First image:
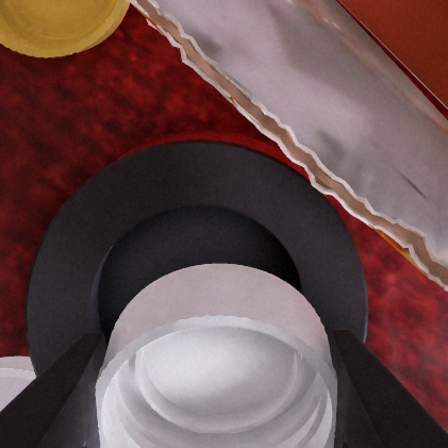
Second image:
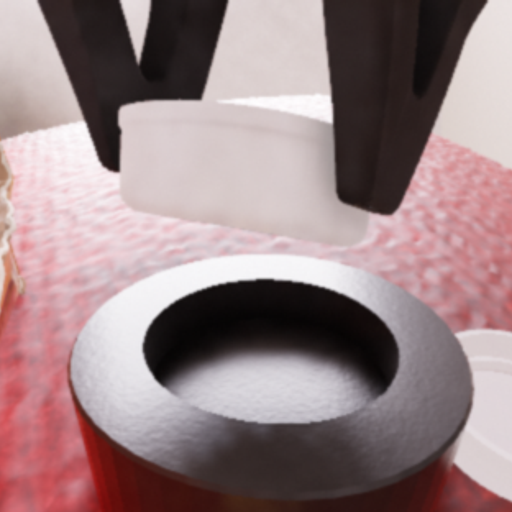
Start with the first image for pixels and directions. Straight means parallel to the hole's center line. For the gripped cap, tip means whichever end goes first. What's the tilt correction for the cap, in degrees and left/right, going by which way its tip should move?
2° right
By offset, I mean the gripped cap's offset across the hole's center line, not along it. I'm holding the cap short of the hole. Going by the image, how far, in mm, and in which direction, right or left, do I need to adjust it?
4.4 mm, left
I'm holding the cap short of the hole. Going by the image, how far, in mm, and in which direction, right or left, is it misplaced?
4.4 mm, right
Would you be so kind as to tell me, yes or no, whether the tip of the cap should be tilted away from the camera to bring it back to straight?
Yes
